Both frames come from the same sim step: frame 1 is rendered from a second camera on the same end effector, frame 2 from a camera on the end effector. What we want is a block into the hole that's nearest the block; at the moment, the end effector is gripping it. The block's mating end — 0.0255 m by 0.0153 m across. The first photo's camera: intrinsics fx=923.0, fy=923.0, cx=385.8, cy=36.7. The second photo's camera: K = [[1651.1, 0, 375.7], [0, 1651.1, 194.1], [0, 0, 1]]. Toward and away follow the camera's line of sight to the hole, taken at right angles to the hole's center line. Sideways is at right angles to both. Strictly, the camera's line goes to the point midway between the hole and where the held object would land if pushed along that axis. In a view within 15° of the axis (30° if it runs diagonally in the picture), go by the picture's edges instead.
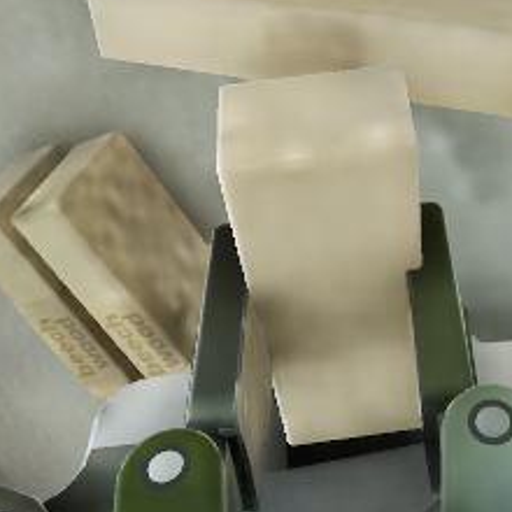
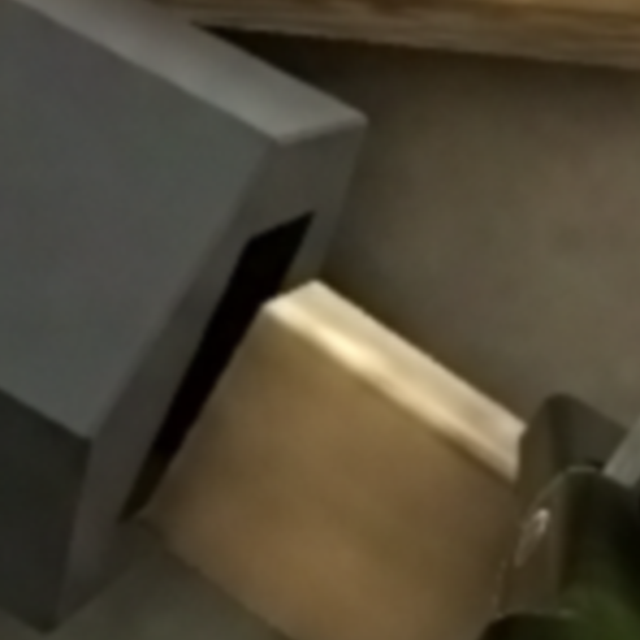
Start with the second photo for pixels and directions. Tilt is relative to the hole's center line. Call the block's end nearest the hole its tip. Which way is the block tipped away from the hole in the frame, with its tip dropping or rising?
rising

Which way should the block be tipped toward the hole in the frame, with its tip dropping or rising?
dropping

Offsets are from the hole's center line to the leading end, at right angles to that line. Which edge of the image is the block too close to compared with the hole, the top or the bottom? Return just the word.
bottom

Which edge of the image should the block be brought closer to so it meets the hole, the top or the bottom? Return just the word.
top
